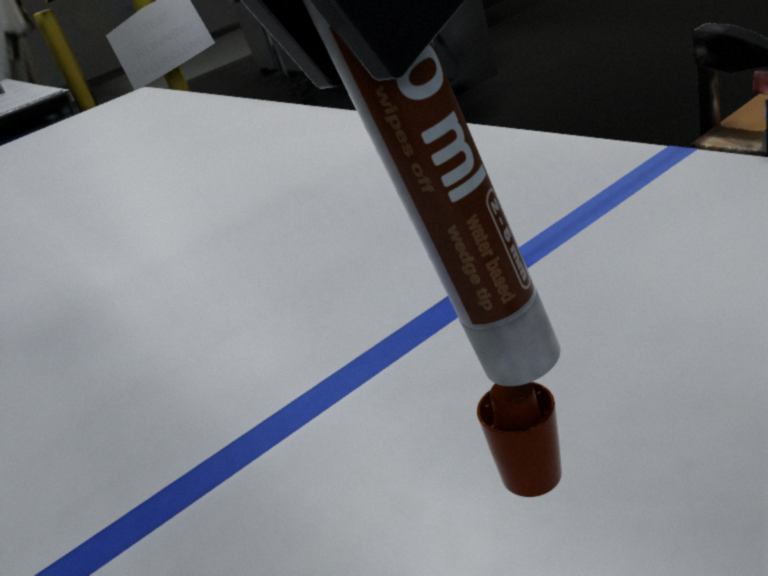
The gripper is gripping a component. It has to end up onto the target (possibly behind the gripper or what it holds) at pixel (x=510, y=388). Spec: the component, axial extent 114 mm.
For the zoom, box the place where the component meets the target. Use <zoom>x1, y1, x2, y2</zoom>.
<zoom>410, 190, 660, 440</zoom>
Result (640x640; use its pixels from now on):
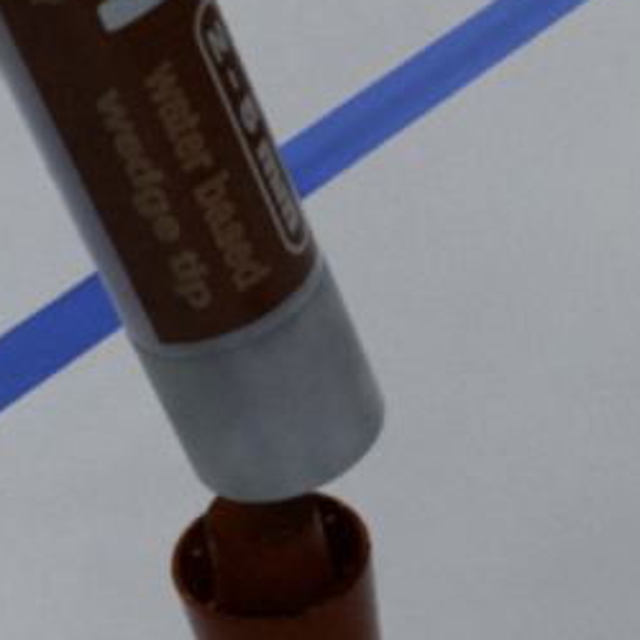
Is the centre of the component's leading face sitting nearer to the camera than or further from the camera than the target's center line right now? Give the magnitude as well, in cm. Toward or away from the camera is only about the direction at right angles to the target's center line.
0.04 cm nearer
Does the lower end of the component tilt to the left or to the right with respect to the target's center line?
right
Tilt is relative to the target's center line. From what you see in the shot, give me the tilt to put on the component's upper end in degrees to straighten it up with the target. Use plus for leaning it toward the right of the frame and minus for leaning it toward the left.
9°
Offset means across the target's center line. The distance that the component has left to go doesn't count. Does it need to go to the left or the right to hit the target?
left
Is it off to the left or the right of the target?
right
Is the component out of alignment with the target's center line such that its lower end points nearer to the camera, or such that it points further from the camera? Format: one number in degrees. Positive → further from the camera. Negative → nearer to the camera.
-1
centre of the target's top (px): (258, 507)
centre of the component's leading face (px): (288, 433)
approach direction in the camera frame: [0.27, 0.83, 0.49]
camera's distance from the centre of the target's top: 16.4 cm
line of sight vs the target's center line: 50 deg
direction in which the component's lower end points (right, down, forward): [0.43, 0.79, 0.44]
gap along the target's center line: 0.77 cm
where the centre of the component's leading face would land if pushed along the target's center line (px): (303, 501)
